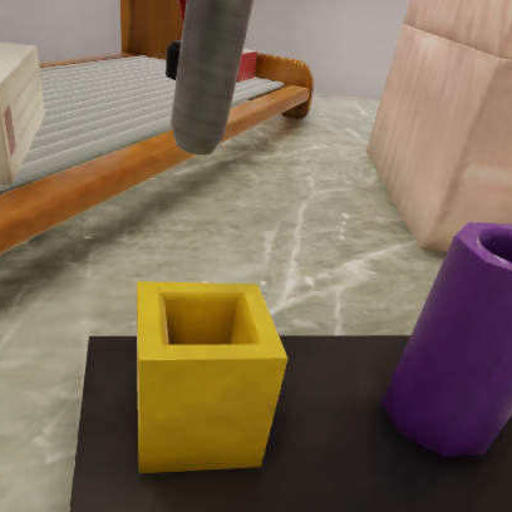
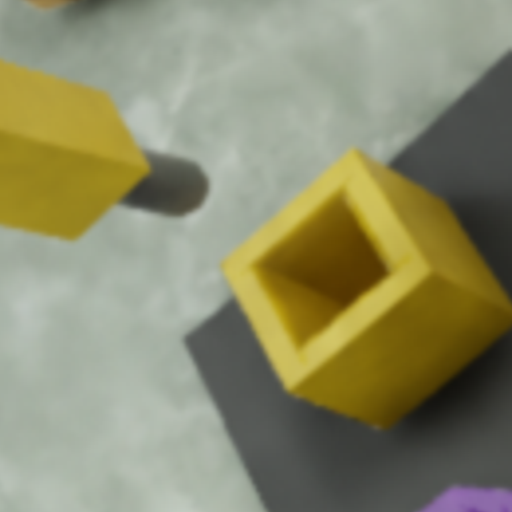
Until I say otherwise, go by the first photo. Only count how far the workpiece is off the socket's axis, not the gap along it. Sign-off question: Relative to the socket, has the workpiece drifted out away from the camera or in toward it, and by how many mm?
In toward the camera, 1.4 mm
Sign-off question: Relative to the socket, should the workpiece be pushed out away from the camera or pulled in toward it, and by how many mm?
Out away from the camera, 1.4 mm
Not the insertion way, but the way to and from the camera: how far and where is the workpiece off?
1.4 mm too close to the camera
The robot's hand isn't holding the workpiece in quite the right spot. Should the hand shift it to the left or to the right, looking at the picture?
It should shift it to the right.
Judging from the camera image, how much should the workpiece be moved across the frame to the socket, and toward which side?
4.3 mm toward the right
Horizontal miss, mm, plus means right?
-4.3 mm
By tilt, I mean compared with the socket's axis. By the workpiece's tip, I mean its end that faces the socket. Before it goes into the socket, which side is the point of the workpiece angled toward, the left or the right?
It's angled toward the left.
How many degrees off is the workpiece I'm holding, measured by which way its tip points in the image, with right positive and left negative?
-6°
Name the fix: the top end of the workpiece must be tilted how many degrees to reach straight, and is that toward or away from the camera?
6 degrees away from the camera
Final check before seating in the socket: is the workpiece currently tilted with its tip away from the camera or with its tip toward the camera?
It is tilted with its tip 6° away from the camera.
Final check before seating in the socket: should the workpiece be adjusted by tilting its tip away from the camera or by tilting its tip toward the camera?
It should be adjusted by tilting its tip 6° toward the camera.
